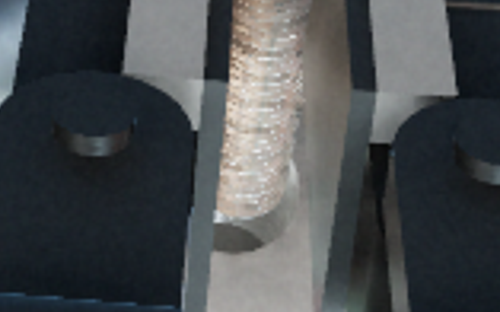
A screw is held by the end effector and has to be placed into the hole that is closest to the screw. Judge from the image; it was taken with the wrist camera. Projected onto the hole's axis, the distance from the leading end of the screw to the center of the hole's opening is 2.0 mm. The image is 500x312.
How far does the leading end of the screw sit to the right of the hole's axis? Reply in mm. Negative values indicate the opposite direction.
1
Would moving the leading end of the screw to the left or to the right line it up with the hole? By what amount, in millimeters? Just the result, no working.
Left, 1 mm
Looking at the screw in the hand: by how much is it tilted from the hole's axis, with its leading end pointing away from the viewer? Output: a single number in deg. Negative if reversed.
-14
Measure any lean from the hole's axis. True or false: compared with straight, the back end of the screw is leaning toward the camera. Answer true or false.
false
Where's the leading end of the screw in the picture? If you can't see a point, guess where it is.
x=241, y=186
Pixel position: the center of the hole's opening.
x=233, y=189
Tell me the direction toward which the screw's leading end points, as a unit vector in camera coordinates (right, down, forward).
[-0.07, 0.53, 0.85]
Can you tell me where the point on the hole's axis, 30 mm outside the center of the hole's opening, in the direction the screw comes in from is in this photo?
x=250, y=76
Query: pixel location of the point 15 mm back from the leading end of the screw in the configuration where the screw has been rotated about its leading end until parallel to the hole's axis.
x=250, y=133
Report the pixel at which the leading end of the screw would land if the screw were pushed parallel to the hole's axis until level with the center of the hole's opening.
x=240, y=193
